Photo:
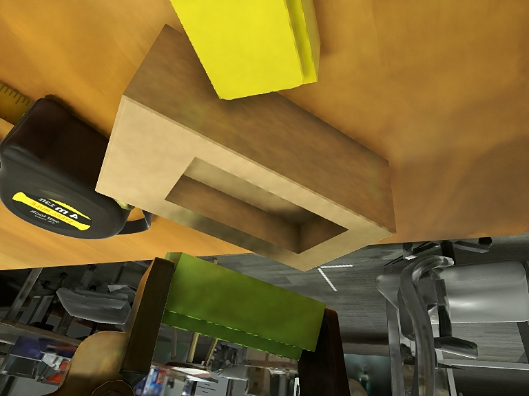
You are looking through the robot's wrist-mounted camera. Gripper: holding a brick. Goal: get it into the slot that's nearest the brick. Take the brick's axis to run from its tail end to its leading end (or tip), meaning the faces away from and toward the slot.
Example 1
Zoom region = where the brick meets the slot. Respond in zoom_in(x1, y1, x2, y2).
zoom_in(140, 66, 470, 396)
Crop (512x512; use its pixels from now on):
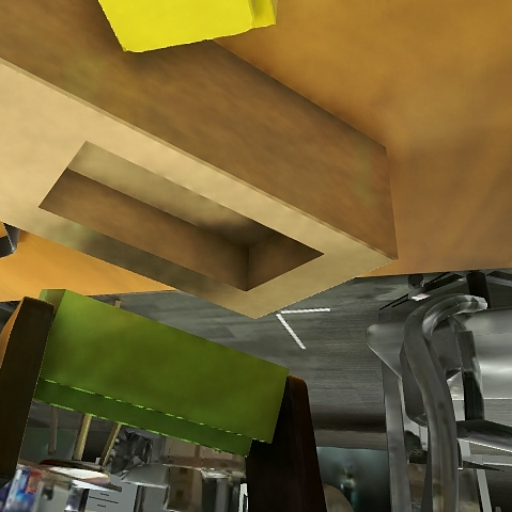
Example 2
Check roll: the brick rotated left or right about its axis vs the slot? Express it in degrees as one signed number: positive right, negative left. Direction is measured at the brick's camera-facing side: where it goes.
-1
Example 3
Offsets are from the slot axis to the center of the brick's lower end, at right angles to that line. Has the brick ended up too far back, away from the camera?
Yes
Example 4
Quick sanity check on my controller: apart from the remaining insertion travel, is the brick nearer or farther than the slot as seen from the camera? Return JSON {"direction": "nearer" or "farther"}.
{"direction": "farther"}
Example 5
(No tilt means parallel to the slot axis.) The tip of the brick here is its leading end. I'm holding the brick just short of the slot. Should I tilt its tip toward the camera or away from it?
Away from the camera.
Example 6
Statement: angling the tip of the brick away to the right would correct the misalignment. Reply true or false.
false
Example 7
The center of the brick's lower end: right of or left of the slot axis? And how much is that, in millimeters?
left, 0.2 mm
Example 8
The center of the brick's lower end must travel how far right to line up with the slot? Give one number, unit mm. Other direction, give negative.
0.2
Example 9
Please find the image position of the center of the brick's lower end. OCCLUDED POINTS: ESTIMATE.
[163, 327]
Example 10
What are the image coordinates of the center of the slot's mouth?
[181, 230]
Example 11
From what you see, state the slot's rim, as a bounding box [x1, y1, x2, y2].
[38, 139, 324, 292]
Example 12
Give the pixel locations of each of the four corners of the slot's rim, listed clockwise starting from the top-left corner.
[84, 139], [324, 253], [246, 292], [38, 207]
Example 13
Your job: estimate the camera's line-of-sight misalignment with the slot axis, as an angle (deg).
59°
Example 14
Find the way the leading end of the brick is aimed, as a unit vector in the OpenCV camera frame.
[0.30, -0.91, 0.30]
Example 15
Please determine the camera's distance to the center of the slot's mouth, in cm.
12.4 cm
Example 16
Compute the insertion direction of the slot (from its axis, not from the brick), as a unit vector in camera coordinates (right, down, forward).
[0.13, -0.82, 0.56]
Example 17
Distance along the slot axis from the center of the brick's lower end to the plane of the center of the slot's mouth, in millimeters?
16.2 mm
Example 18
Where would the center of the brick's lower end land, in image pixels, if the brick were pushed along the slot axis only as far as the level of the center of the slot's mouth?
[172, 274]
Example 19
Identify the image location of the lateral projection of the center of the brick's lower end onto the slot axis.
[170, 289]
